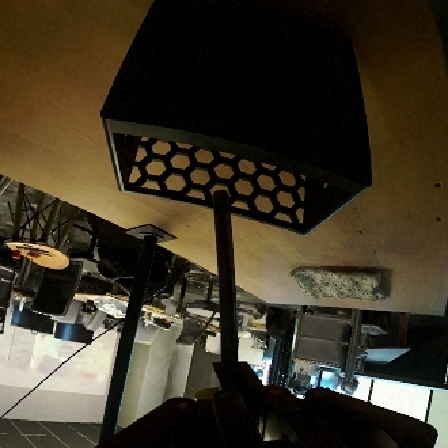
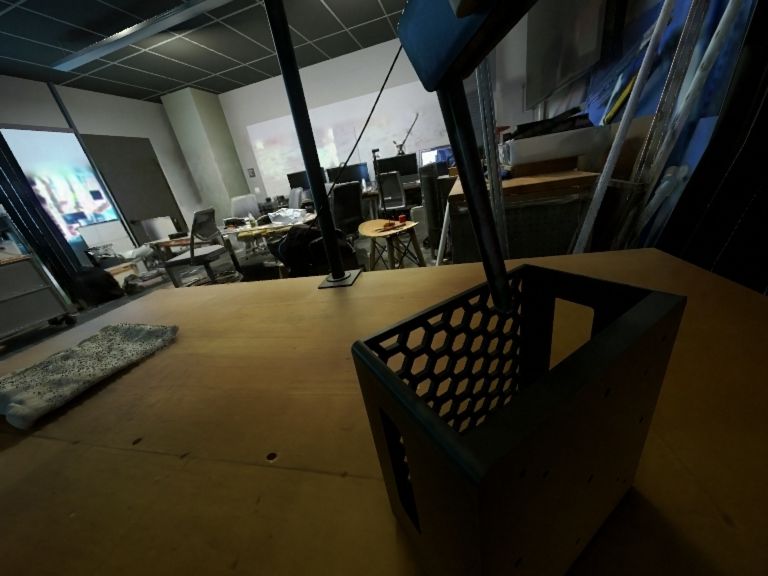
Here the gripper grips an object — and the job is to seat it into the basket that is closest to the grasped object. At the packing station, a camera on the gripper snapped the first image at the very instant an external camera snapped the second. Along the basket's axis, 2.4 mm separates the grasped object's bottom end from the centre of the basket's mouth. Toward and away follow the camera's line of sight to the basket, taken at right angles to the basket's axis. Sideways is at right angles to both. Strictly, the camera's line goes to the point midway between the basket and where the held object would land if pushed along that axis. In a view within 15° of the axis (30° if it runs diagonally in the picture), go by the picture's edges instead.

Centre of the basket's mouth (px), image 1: (226, 186)
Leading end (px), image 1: (220, 191)
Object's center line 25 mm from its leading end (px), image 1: (223, 233)
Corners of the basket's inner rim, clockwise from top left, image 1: (111, 132), (353, 193), (304, 233), (123, 190)
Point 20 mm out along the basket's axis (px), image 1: (221, 217)
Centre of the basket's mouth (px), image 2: (507, 316)
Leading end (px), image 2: (504, 308)
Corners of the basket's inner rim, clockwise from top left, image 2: (362, 342), (527, 265), (654, 291), (462, 438)
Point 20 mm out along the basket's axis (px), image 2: (508, 277)
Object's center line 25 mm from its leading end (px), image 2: (493, 263)
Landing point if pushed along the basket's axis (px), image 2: (504, 312)
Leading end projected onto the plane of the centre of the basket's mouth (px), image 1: (221, 188)
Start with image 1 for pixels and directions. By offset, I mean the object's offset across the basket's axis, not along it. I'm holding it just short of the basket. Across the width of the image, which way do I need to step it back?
To the right.
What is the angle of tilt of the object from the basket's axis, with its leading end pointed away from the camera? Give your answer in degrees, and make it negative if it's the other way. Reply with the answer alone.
-4
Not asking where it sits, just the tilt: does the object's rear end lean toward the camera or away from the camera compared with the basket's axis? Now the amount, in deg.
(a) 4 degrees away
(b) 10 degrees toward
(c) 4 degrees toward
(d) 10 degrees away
a
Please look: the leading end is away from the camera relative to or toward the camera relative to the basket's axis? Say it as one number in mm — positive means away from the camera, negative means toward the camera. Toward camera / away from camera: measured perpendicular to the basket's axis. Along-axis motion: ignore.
3
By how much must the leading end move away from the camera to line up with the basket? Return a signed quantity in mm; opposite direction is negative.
-3
